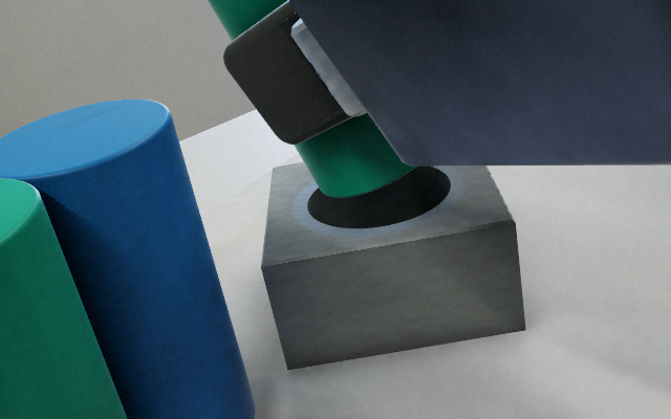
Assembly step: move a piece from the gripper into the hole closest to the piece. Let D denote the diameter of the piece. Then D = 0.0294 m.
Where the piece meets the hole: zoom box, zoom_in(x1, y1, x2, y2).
zoom_in(200, 0, 540, 340)
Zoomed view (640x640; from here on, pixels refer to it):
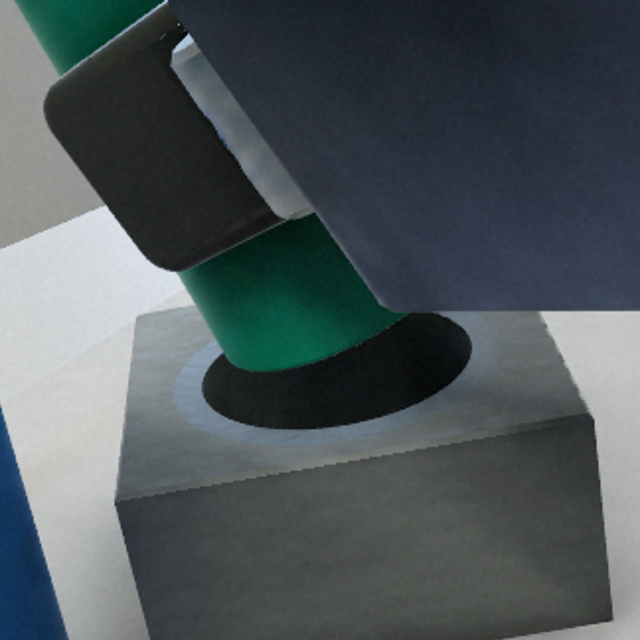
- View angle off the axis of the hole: 65°
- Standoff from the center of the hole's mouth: 0.83 cm
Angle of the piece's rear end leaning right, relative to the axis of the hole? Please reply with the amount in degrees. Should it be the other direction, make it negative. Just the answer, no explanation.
-17
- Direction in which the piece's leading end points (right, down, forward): [0.47, 0.79, 0.39]
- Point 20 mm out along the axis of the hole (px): (305, 197)
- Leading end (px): (344, 294)
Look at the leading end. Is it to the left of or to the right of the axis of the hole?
Right
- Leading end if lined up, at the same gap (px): (323, 296)
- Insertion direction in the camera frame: [0.18, 0.88, 0.43]
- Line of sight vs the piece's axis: 69°
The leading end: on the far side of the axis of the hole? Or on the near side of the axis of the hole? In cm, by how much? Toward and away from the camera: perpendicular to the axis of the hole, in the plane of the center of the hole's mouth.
0.04 cm to the near side
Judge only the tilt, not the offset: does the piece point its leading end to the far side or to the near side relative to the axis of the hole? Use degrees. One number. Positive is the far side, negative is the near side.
0
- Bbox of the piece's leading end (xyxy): [227, 220, 467, 374]
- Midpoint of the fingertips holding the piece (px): (210, 106)
